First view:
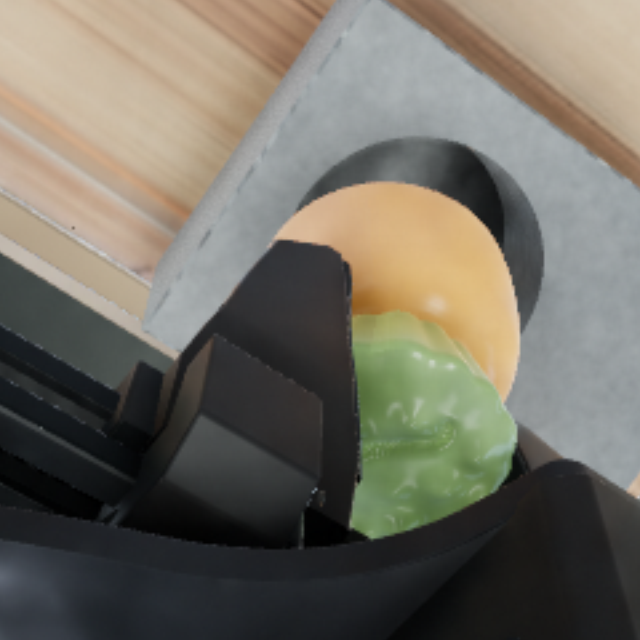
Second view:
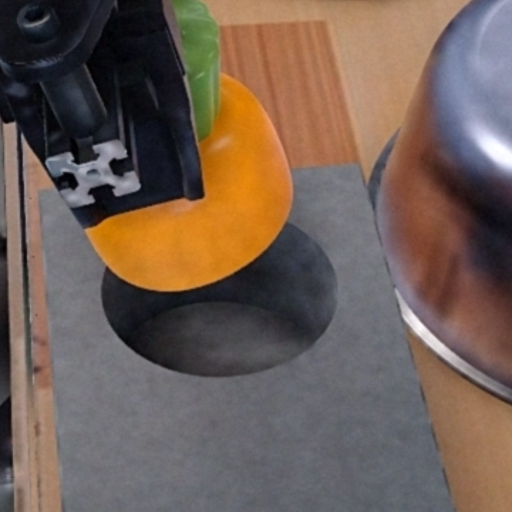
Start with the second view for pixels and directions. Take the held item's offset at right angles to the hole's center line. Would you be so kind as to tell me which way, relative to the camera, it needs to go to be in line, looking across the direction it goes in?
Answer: Toward the camera
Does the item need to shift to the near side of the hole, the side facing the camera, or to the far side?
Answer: near
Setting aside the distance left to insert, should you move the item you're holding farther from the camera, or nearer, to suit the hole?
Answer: Nearer
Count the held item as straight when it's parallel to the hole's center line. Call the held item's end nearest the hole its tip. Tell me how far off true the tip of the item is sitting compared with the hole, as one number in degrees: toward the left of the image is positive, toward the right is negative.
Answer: -16°
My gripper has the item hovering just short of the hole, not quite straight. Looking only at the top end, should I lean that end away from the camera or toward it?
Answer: Away from the camera.
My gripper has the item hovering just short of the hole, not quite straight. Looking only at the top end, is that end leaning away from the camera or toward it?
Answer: Toward the camera.
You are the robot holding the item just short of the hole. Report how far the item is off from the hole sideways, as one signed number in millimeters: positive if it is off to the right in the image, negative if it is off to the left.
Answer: -4.7 mm
